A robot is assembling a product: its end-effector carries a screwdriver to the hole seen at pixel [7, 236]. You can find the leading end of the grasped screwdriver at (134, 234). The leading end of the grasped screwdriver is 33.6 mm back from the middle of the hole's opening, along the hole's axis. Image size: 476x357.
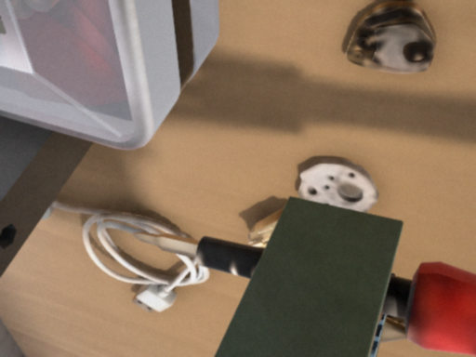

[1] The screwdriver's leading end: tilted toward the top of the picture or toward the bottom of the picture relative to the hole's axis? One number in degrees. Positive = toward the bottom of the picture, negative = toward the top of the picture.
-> 2

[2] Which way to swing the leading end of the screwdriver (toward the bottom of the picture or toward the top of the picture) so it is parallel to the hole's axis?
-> Up

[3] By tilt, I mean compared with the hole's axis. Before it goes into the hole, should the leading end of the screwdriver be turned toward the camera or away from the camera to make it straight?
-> toward

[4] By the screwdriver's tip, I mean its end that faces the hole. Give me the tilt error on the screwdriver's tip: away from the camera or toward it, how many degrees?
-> Away from the camera, 5°
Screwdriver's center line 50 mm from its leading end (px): (336, 282)
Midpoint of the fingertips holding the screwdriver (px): (342, 247)
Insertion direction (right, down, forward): [-0.93, -0.23, 0.28]
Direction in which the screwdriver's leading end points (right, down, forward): [-0.92, -0.17, 0.36]
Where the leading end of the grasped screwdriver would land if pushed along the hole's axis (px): (20, 201)
